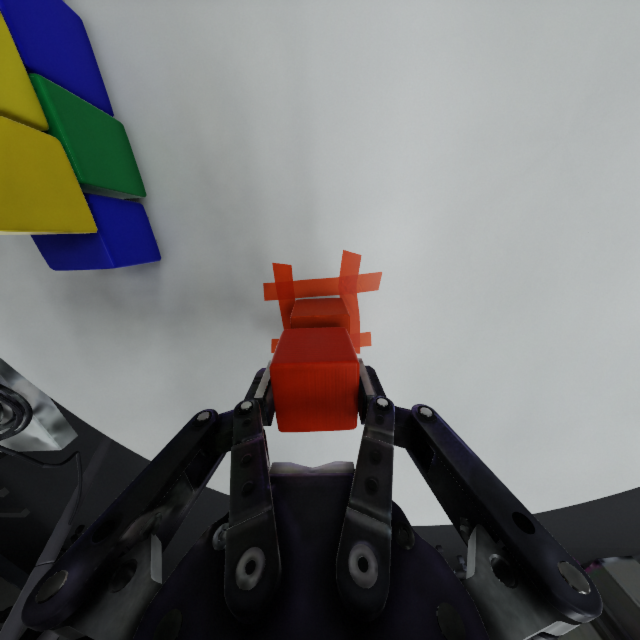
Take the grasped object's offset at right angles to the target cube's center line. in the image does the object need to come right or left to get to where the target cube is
right
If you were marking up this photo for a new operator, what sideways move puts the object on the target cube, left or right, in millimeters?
Right, 4.3 mm
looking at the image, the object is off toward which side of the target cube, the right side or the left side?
the left side
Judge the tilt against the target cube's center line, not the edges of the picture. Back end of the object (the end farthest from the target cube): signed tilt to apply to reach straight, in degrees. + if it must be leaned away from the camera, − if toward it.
3°
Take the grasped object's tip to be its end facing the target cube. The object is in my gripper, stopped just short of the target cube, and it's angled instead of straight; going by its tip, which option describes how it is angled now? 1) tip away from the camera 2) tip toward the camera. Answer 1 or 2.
1
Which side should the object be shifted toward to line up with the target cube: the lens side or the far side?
the lens side
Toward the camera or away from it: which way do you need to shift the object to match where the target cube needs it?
Toward
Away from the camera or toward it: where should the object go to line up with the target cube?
Toward it
